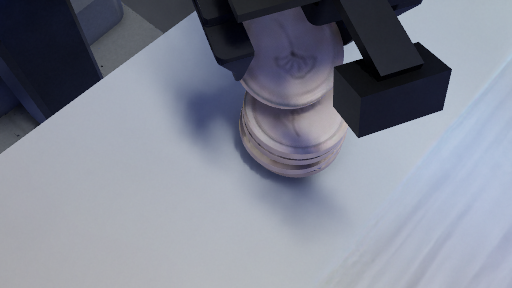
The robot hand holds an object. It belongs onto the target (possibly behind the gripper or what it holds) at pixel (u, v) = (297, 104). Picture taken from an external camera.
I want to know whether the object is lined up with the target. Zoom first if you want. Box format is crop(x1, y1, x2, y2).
crop(170, 0, 400, 230)
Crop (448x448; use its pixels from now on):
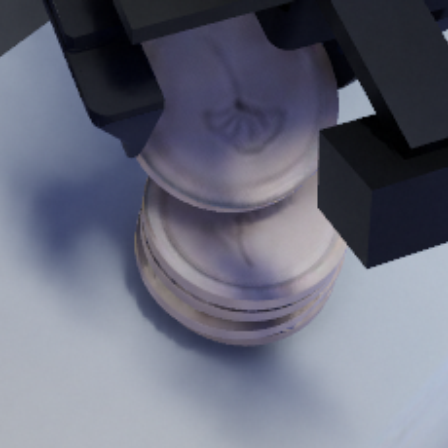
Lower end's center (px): [227, 103]
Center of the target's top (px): [249, 204]
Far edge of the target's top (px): [266, 118]
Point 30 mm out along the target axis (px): [260, 160]
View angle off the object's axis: 19.4°
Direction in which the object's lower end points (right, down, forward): [-0.17, 0.06, 0.98]
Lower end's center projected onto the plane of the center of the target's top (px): [220, 141]
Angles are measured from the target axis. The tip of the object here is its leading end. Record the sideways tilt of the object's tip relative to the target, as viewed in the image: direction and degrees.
Left, 11.7°
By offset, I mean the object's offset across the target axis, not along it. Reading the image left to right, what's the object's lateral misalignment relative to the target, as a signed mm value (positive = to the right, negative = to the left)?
-15.6 mm
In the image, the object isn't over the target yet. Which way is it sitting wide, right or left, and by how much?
Left, 15.6 mm
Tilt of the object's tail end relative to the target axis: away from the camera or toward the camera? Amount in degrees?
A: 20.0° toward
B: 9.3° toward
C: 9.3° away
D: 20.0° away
A
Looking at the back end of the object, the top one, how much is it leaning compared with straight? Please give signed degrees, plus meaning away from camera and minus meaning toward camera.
-20.0°
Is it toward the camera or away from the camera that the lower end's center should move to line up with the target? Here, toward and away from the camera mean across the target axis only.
Toward
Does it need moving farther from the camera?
No.
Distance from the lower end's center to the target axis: 29.4 mm
